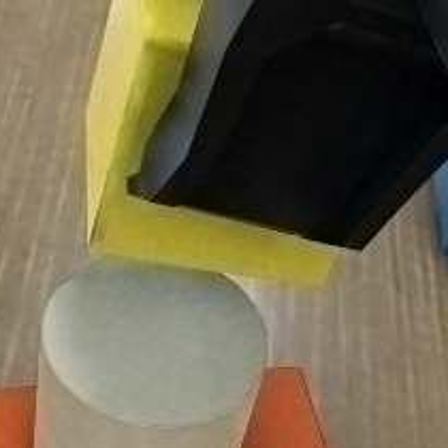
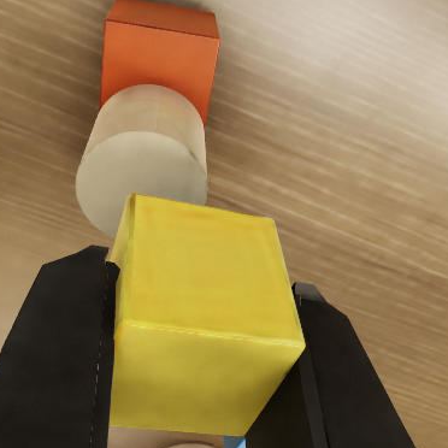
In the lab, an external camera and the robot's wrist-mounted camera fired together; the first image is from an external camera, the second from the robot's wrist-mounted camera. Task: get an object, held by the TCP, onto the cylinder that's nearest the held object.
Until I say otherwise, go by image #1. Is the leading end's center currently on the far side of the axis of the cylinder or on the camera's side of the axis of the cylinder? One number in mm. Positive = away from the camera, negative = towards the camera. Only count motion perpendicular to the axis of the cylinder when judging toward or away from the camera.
11.5

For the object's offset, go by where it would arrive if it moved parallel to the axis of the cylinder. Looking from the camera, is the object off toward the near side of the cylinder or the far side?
Far side

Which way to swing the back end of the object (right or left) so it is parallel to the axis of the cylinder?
left

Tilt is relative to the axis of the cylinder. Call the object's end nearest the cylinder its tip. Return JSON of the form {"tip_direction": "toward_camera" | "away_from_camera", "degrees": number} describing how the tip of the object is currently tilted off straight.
{"tip_direction": "toward_camera", "degrees": 6}

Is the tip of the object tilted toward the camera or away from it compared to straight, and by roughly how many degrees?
Toward the camera, 6°

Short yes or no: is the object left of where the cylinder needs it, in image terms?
No

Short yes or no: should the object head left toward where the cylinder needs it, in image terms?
Yes

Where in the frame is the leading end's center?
(198, 196)

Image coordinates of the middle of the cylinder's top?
(157, 331)

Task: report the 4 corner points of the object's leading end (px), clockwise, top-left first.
(84, 110), (288, 147), (324, 290), (86, 257)

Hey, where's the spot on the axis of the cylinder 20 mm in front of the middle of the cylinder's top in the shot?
(177, 222)

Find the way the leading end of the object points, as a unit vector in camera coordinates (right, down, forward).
[-0.29, 0.72, 0.63]

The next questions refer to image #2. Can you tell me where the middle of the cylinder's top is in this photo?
(142, 191)

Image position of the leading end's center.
(184, 256)

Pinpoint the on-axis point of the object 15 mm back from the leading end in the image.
(187, 316)

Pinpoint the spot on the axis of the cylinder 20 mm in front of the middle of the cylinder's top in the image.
(134, 246)

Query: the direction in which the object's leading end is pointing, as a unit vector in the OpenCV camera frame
[-0.06, -0.60, 0.79]

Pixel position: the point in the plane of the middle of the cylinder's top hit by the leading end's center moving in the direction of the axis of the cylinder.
(183, 217)

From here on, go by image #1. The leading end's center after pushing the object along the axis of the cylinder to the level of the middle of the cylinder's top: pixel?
(183, 271)

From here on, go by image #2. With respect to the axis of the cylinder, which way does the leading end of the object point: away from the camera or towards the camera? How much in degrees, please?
8° towards
